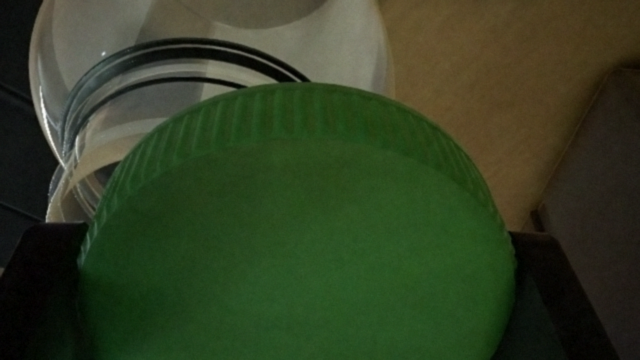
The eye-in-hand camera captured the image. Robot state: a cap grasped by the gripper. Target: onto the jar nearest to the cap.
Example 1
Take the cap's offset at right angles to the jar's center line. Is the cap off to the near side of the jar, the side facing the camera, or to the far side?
near

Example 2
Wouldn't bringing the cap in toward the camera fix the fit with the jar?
No

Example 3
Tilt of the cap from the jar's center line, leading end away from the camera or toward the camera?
Away

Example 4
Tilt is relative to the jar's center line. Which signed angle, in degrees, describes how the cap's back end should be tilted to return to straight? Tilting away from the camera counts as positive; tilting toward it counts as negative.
+11°

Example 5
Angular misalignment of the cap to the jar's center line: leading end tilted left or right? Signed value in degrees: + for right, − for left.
0
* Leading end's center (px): (299, 265)
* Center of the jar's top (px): (194, 252)
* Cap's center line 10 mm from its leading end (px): (300, 315)
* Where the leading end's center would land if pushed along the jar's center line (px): (298, 222)
